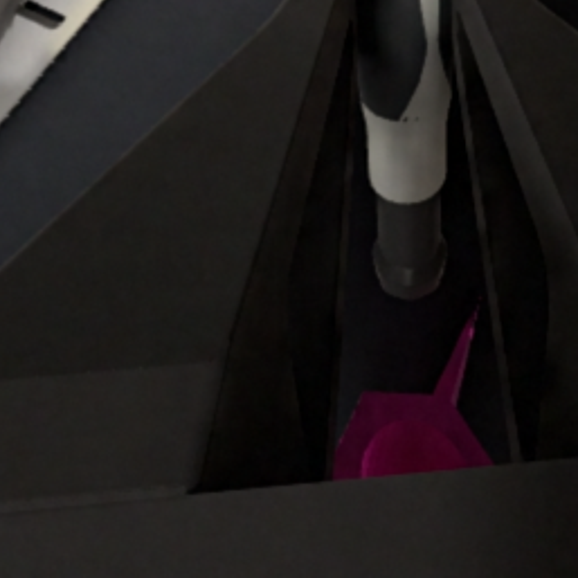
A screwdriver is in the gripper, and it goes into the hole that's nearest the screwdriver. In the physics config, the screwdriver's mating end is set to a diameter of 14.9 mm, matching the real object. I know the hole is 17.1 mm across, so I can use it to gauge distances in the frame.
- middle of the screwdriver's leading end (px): (410, 266)
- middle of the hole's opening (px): (418, 484)
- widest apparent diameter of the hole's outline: 145 px
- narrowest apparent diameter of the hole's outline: 108 px
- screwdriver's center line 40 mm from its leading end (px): (405, 56)
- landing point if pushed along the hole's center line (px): (393, 336)

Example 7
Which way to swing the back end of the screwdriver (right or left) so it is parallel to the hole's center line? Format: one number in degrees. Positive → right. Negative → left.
13

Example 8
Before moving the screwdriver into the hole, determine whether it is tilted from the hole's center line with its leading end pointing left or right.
right

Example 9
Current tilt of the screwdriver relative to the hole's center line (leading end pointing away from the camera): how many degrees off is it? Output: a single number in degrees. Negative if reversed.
9

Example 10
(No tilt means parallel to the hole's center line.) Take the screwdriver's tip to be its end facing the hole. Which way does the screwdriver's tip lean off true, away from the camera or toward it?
Away

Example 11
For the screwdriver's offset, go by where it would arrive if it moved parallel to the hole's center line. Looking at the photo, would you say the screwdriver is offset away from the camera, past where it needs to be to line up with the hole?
Yes

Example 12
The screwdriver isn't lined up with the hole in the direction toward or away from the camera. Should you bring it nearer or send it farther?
Nearer
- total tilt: 16°
